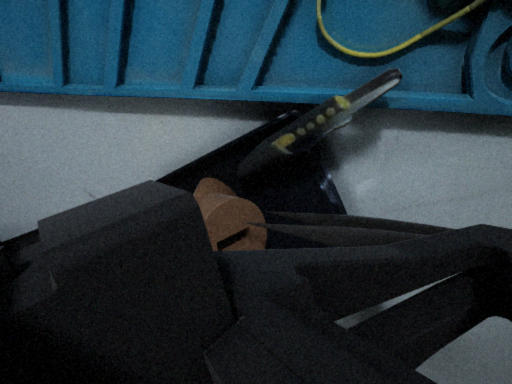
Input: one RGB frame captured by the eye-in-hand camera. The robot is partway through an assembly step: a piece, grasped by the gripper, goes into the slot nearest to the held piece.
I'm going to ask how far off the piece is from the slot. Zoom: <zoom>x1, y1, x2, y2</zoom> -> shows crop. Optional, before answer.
<zoom>190, 110, 370, 290</zoom>
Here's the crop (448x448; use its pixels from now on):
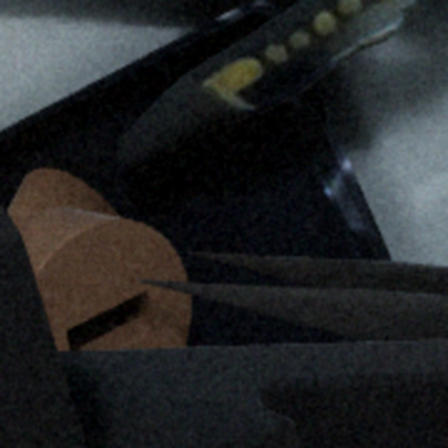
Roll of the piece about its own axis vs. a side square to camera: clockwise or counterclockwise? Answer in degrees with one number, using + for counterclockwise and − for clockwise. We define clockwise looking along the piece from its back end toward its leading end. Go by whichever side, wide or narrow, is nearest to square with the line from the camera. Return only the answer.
+28
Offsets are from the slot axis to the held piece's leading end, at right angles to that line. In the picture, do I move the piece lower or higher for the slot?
Move it lower in the picture.
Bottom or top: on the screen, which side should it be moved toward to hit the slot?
bottom
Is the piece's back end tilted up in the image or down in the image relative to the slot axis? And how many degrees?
up, 5°
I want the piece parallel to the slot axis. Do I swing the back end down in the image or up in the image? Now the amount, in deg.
down, 5°
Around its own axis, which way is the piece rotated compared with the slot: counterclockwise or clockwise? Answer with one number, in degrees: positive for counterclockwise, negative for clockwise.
0
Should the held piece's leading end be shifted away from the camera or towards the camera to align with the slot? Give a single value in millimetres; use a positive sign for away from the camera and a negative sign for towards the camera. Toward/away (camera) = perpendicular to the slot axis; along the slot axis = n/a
-2
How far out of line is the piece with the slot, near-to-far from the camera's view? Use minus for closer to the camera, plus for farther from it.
+2 mm
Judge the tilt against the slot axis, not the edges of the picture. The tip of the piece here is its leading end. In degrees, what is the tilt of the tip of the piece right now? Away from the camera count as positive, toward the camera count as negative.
-6°
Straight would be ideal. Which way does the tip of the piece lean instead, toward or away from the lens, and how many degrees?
Toward the lens, 6°
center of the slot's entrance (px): (111,327)
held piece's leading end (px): (164,265)
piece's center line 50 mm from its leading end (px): (434,307)
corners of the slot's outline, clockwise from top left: (65,331), (147,289), (154,323), (73,367)
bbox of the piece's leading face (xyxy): [138, 250, 187, 282]
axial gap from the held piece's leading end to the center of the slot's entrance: 6 mm
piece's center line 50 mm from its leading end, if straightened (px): (409,333)
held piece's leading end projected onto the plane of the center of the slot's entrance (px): (144,260)
